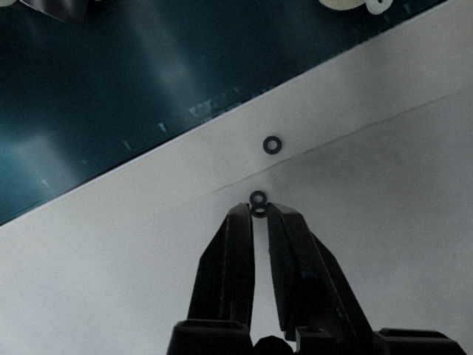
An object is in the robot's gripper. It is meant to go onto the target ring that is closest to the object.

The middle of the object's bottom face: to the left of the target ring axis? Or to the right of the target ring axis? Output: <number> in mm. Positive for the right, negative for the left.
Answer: 0
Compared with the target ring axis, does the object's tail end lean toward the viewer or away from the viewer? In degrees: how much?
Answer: Can't tell exactly from this view: somewhere between 15° away and 51° away. I'd look again from closer, or from another side.
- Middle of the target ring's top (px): (258,199)
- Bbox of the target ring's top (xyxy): [249, 191, 266, 207]
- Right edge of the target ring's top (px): (266,199)
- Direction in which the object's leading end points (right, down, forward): [0.04, -0.65, 0.76]
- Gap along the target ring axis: 12 mm
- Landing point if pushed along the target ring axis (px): (259,199)
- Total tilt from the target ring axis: 24°
